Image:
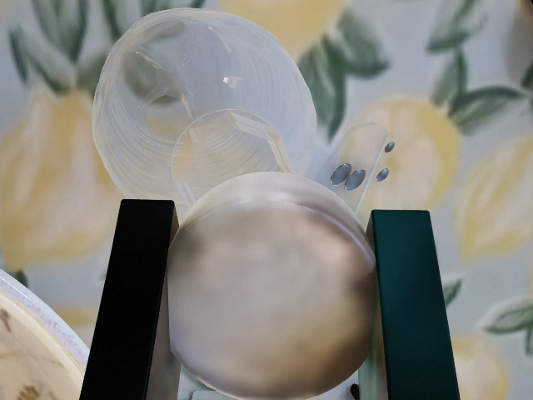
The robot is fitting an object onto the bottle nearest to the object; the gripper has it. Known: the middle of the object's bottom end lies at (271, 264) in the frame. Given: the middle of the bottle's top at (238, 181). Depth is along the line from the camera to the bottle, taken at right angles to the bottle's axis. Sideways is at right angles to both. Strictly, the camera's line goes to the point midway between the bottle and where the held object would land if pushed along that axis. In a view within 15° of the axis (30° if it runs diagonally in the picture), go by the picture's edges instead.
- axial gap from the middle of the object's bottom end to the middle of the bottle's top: 30.8 mm
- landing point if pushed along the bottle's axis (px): (237, 197)
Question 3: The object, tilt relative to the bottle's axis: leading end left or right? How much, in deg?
11° right
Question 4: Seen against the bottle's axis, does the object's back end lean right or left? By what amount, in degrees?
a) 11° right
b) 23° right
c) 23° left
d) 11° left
d
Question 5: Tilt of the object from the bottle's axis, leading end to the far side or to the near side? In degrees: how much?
7° to the far side
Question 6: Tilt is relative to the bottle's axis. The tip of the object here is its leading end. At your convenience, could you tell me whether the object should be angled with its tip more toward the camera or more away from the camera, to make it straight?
Toward
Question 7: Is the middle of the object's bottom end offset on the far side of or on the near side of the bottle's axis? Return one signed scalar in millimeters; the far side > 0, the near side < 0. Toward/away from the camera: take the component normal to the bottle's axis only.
2.8
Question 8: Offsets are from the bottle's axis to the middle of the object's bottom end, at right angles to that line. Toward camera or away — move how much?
2.8 mm toward the camera.
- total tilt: 13°
